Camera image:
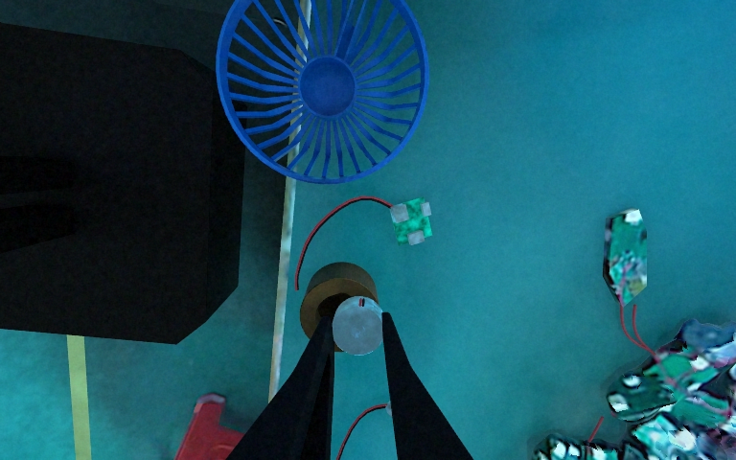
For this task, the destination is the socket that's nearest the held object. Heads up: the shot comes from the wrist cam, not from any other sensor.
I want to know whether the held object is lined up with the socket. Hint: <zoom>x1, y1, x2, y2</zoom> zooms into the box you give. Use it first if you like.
<zoom>270, 220, 440, 390</zoom>
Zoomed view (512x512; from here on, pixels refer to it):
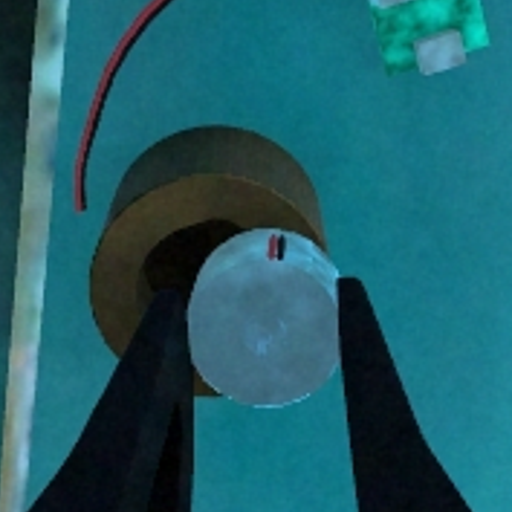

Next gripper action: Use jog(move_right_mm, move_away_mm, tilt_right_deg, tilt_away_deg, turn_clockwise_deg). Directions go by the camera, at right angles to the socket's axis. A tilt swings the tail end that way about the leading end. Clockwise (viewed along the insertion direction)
jog(-9.3, 1.2, 4, 6, 0)

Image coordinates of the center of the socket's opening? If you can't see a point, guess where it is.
[211, 290]

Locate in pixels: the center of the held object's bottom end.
[268, 301]

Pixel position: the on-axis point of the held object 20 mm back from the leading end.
[262, 357]

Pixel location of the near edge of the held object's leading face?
[270, 228]

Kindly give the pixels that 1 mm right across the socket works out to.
6.1

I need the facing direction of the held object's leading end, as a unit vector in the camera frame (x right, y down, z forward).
[0.02, -0.12, 0.99]

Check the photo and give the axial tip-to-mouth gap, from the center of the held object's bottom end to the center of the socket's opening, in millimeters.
6 mm

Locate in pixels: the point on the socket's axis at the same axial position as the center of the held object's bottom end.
[209, 308]

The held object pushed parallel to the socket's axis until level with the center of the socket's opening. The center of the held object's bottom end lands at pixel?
[268, 283]
